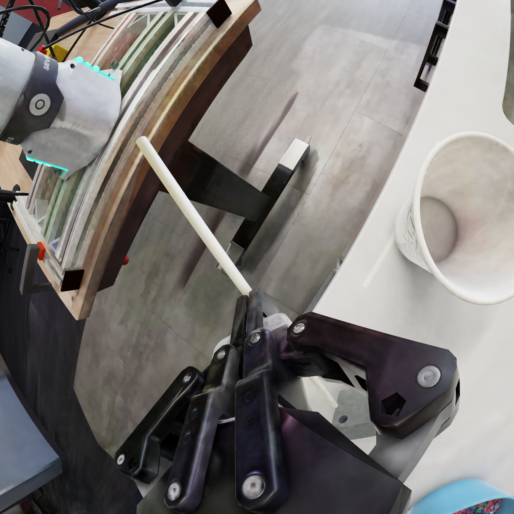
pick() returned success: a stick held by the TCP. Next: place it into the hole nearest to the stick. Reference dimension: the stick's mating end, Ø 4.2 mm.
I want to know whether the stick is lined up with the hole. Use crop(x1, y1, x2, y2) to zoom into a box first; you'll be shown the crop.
crop(290, 350, 390, 450)
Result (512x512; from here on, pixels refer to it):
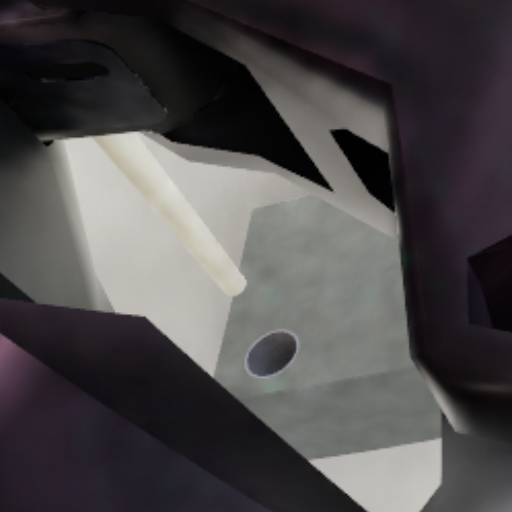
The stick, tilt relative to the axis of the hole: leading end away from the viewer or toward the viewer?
Away
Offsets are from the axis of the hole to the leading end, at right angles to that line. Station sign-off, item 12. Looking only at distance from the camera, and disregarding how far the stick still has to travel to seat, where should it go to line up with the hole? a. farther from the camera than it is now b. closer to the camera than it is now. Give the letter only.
a
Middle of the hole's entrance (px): [271, 353]
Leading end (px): [236, 288]
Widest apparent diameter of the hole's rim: 56 px
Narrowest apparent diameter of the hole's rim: 37 px
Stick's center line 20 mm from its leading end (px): [180, 218]
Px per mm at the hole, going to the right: 6.3
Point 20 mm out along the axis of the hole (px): [215, 287]
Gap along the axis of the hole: 2.4 cm
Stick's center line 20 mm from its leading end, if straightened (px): [172, 209]
